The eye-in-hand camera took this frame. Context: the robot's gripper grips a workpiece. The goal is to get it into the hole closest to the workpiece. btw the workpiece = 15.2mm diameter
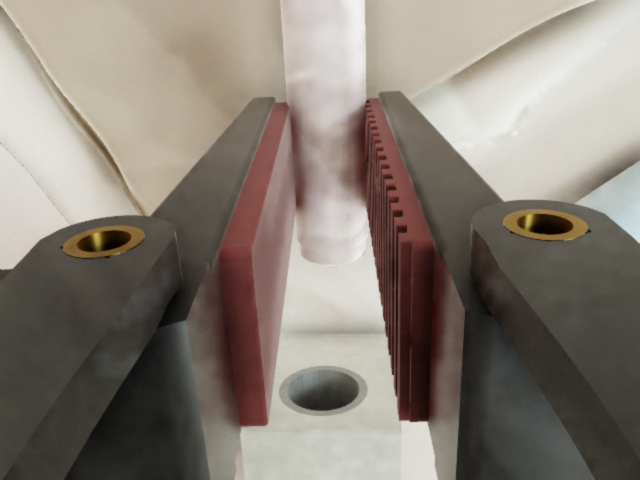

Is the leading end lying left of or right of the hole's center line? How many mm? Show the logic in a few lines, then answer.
Leading end at (332, 250), hole at (323, 389)
Gap along the axis ≈ 34.7 mm
Pushed straight in, it lands at (337, 389)
Its miss has a component of 14.4 px right
Scale that way ≈ 4.27 px/mm
Offset = 14.4 / 4.27 = 3.4 mm
So: right, 3.4 mm
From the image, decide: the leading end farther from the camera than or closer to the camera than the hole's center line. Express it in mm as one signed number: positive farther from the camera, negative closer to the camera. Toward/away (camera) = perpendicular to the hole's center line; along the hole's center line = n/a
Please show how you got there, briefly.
Leading end at (332, 250), hole at (323, 389)
Gap along the axis ≈ 34.7 mm
Pushed straight in, it lands at (337, 389)
Its miss has a component of 0.7 px closer to the camera
Scale that way ≈ 2.41 px/mm
Offset = 0.7 / 2.41 = 0.3 mm
So: -0.3
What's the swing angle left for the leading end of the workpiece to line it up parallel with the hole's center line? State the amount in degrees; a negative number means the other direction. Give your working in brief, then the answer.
Leading end at (332, 250)
50 mm back along its center line: (322, 3)
If it were straight, that would be at (324, 1)
The difference has a component of 2.2 px left
At about 5.44 px/mm, that's 2.2 / 5.44 = 0.4 mm
Its back end leans asin(0.4 / 50) = 0° that way
So: 0
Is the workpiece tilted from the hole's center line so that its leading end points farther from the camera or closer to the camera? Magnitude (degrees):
farther, 6°
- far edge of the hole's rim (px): (322, 369)
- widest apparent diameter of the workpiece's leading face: 65 px
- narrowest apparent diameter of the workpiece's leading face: 29 px
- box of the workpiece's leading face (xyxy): [300, 236, 365, 266]
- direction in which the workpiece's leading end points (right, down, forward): [0.05, 0.90, 0.43]
